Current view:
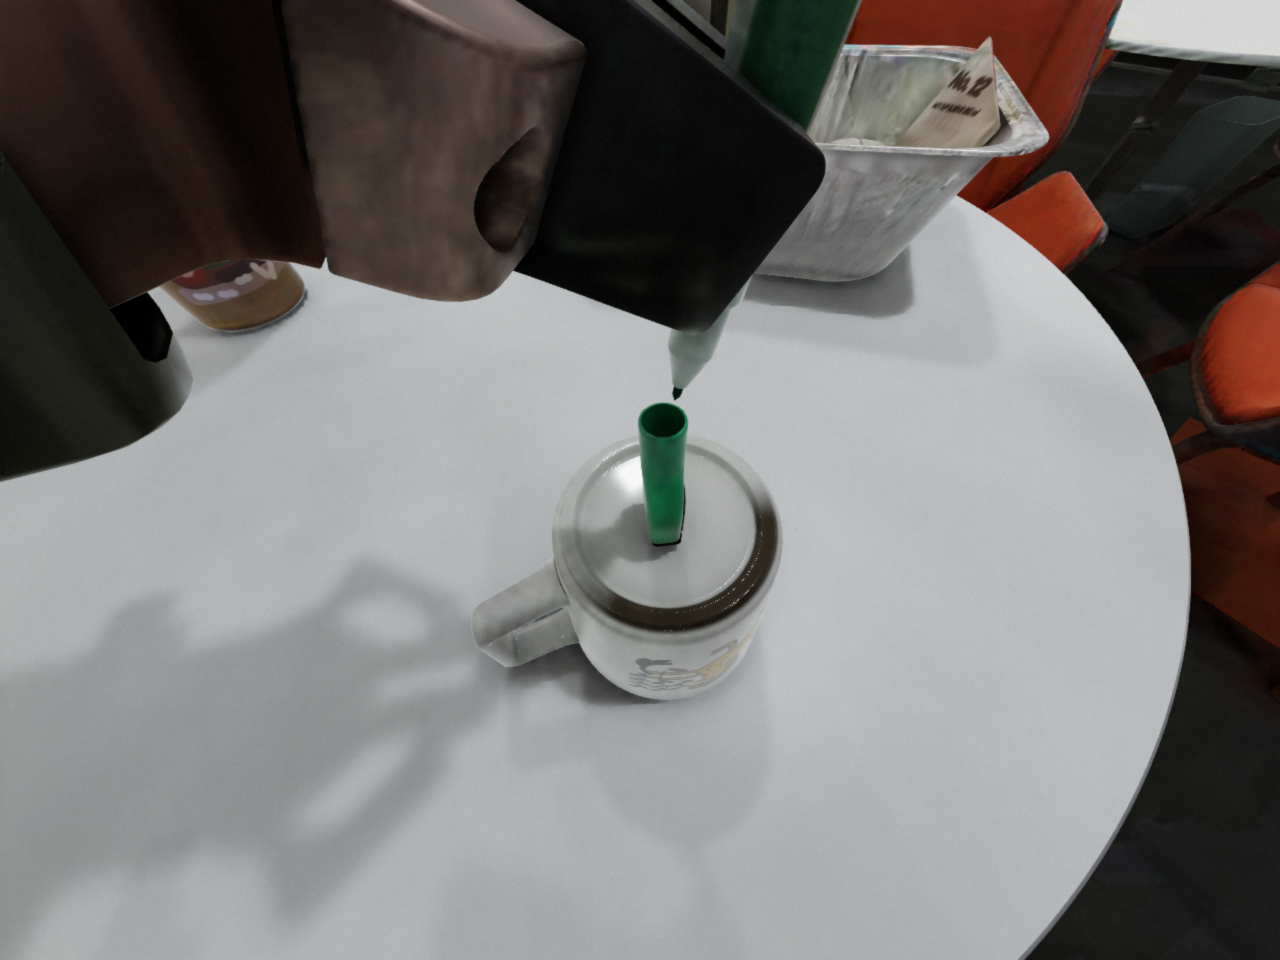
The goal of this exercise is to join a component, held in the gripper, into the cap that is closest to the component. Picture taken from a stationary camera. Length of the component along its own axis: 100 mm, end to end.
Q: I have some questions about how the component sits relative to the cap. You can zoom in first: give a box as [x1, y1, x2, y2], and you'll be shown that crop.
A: [620, 330, 760, 470]
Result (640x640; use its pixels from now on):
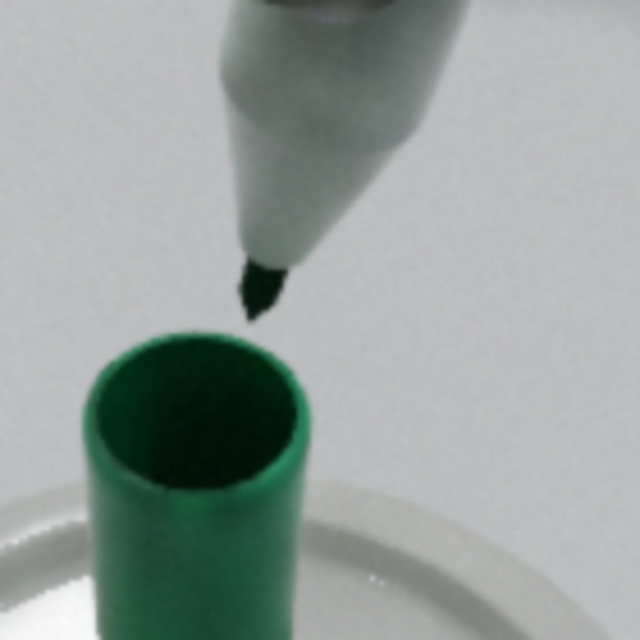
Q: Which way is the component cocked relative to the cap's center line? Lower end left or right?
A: left
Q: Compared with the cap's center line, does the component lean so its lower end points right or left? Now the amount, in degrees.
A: 10° left
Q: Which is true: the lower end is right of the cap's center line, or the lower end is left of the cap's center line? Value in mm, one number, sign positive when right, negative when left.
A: 2.2
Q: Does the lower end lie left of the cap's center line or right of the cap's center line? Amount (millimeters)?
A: 2.2 mm right
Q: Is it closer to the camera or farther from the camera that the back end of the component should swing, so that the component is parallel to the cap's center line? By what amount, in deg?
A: 2° farther
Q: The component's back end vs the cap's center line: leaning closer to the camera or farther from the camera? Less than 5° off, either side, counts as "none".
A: none
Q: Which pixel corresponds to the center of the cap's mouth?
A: (196, 412)
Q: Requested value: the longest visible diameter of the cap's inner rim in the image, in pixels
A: 201
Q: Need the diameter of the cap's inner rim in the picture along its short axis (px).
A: 153
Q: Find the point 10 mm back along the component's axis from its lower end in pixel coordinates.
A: (301, 154)
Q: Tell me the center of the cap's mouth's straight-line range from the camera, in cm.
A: 8.4 cm
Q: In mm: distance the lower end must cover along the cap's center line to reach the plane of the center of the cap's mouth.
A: 5.4 mm
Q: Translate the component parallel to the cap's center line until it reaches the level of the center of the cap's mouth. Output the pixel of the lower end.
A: (245, 406)
